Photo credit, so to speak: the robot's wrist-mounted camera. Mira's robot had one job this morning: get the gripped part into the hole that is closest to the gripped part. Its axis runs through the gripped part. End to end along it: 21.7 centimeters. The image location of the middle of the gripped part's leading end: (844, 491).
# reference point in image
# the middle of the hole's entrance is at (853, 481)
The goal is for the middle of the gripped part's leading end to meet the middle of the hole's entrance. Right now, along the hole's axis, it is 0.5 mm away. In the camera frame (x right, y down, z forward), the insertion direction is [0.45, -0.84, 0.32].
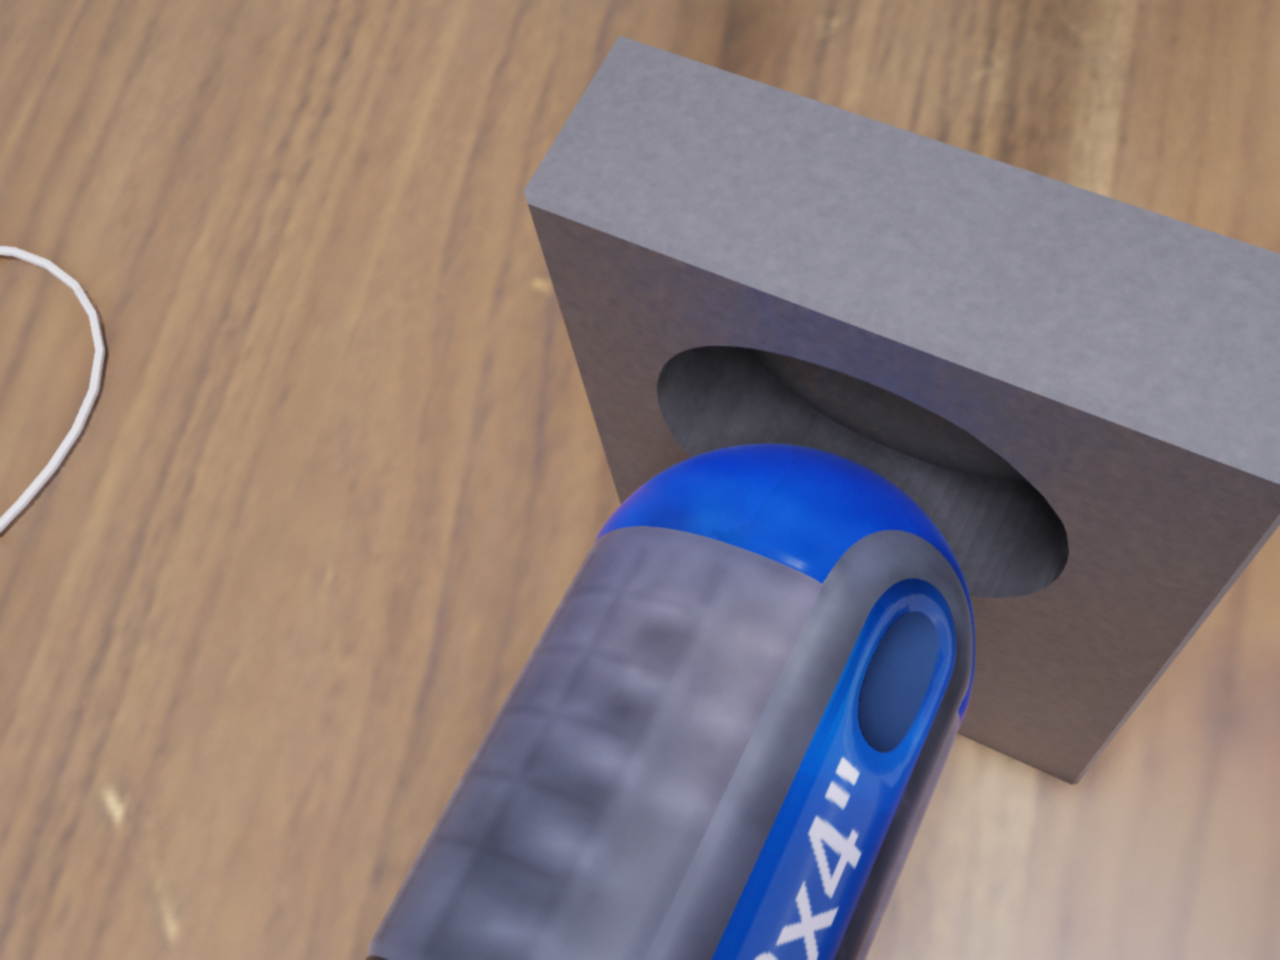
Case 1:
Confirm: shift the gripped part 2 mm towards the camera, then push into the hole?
No. Swing the gripped part's tail end 6.7 degrees away from the camera, pivoting on its leading end. Then make that move, and guide it straight in.
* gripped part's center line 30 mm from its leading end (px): (695, 795)
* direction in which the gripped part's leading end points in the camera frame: [0.45, -0.79, 0.42]
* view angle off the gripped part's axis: 61.6 degrees
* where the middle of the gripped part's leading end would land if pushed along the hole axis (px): (846, 487)
